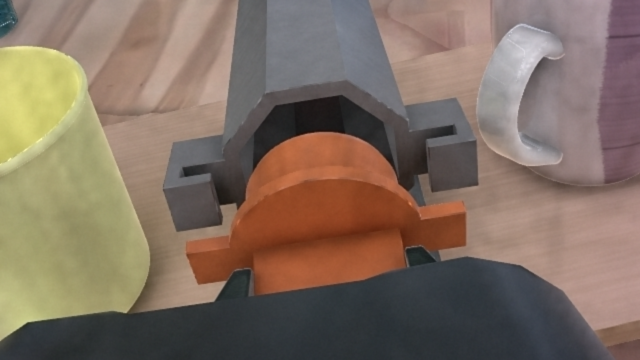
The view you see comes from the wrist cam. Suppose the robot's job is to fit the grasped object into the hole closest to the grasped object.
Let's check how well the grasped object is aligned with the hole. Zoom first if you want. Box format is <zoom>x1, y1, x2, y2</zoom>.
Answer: <zoom>200, 40, 470, 310</zoom>
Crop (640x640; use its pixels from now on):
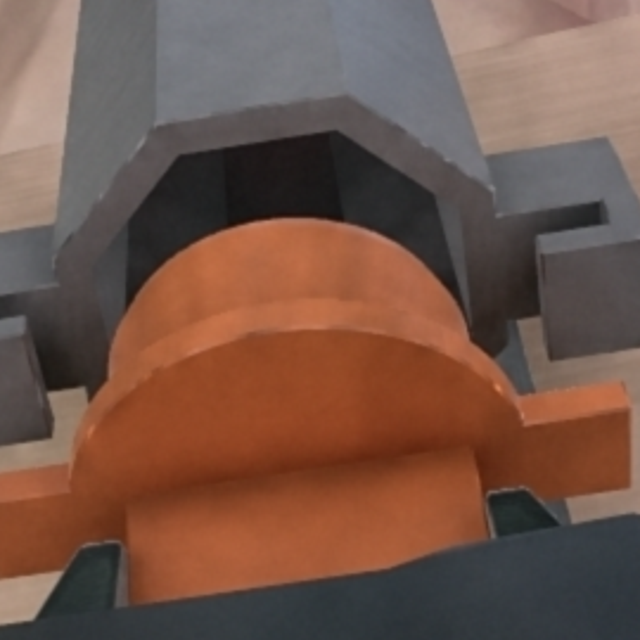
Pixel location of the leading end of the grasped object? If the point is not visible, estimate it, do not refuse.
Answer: (287, 344)
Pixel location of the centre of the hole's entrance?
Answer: (286, 304)
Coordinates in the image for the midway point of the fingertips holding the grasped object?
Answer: (311, 563)
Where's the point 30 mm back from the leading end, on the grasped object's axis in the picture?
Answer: (310, 561)
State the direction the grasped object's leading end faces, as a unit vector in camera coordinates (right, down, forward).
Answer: [-0.07, -0.68, 0.73]
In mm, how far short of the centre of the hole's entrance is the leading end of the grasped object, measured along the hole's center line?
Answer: 5 mm
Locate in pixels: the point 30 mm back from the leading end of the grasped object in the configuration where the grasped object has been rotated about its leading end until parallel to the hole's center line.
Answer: (305, 520)
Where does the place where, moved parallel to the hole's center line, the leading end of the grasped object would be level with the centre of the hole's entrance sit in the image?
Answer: (284, 319)
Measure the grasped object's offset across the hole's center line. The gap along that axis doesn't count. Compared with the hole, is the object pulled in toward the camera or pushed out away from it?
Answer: Pushed out
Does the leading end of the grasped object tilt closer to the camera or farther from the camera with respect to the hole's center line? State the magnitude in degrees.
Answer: Closer, 10°
